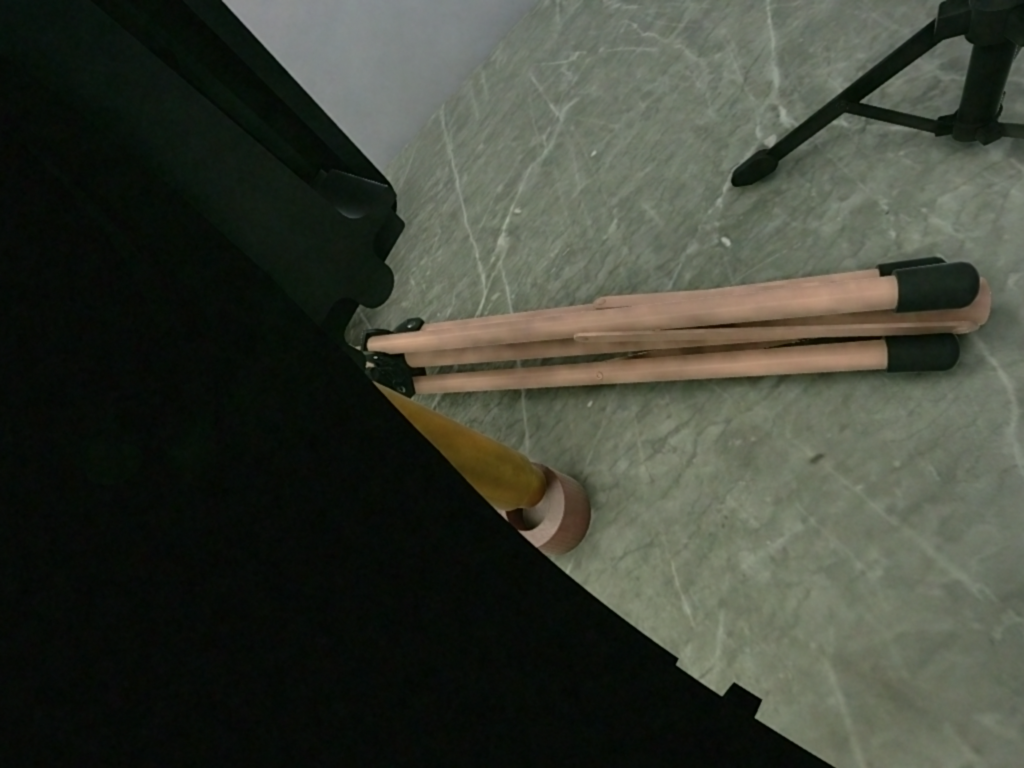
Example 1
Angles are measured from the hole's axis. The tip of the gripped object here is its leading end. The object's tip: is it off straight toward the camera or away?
Away, by 3°.
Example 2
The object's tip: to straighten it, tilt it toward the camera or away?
Toward, by 3°.
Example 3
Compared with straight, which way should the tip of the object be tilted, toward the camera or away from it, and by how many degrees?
Toward the camera, 3°
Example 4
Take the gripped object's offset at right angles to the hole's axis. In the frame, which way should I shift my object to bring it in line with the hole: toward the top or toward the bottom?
bottom
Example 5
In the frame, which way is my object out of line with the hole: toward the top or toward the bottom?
top
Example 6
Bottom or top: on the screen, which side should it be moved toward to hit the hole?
bottom
